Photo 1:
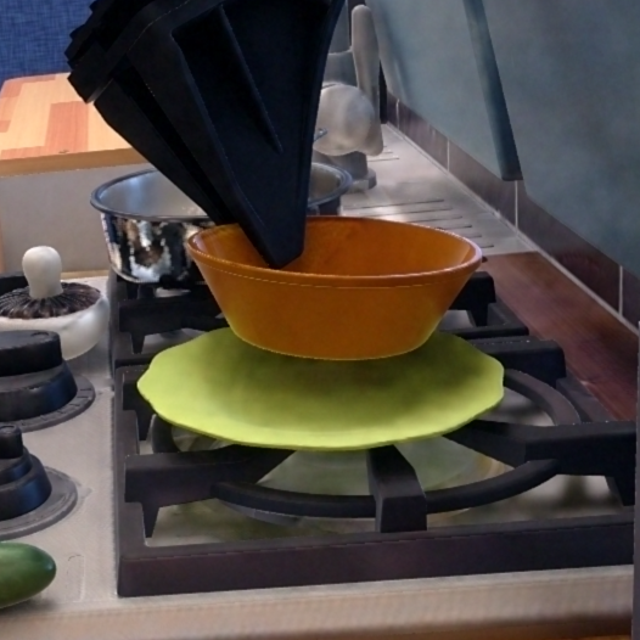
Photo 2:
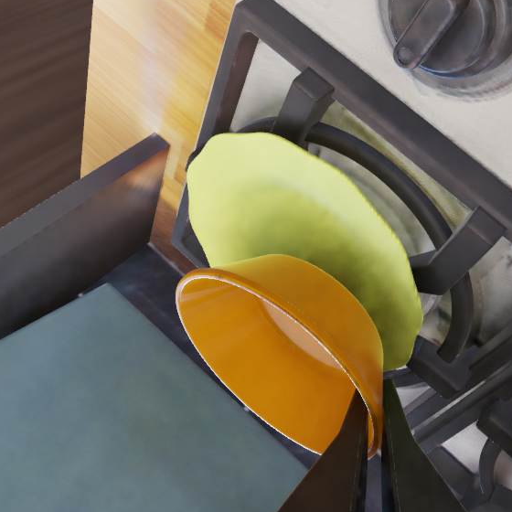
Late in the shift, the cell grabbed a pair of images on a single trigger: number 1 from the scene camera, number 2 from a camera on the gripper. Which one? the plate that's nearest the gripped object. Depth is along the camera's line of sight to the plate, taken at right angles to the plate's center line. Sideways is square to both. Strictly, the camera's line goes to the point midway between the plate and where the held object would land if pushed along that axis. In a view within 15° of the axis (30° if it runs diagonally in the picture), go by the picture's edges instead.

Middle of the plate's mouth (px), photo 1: (333, 378)
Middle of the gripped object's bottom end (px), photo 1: (328, 335)
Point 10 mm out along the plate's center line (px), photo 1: (331, 344)
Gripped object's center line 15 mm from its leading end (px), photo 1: (330, 283)
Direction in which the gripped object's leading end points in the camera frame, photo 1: [0.00, 0.98, 0.19]
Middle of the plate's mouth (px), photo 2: (289, 266)
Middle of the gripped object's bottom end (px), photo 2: (317, 314)
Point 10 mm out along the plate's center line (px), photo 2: (271, 282)
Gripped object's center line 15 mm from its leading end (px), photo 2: (290, 345)
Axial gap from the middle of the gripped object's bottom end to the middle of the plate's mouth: 6.3 mm
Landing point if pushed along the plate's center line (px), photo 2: (327, 303)
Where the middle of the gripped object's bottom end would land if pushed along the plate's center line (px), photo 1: (329, 356)
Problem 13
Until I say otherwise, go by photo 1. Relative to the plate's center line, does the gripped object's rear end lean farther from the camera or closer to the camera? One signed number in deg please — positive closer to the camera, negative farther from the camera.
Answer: -4
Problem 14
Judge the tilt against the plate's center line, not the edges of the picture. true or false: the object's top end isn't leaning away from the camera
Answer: false
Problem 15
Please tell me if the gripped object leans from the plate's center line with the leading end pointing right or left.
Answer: Left
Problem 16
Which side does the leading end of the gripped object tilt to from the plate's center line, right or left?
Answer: Left
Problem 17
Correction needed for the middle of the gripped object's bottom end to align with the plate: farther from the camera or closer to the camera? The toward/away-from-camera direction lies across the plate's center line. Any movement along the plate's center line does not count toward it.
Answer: Closer
